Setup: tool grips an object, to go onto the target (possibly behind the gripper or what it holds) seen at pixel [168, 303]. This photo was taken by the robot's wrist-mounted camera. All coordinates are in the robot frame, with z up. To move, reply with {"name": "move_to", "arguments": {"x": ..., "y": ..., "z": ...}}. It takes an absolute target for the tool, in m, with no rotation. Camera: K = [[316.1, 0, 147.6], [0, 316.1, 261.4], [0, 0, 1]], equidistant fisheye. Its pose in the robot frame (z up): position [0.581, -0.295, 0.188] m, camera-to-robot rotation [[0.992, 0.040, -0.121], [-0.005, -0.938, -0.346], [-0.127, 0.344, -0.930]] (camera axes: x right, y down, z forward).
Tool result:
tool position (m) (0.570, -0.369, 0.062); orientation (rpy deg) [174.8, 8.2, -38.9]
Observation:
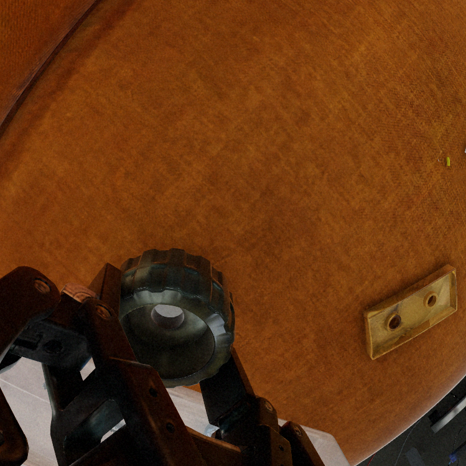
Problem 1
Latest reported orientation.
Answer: [174.8, 8.2, -38.9]
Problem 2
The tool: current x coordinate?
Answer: 0.570 m
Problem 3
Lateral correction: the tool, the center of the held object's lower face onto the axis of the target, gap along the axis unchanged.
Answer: {"name": "move_to", "arguments": {"x": 0.569, "y": -0.372, "z": 0.062}}
